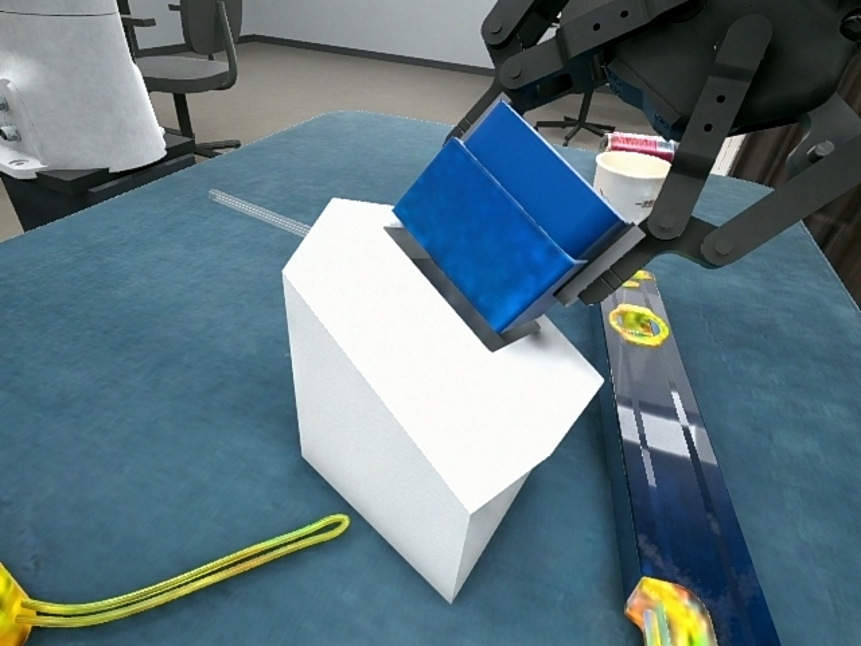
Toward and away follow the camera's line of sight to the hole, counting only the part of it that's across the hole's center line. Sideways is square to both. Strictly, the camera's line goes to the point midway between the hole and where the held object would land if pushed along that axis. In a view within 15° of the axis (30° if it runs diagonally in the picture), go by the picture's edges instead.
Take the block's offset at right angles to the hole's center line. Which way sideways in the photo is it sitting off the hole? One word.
left

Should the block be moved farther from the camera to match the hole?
No

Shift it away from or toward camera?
Toward

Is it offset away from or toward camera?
Away

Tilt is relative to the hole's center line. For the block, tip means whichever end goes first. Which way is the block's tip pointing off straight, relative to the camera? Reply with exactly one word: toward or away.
toward

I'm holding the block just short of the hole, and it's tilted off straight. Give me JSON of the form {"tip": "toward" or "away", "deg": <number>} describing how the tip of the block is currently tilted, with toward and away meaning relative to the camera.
{"tip": "toward", "deg": 2}
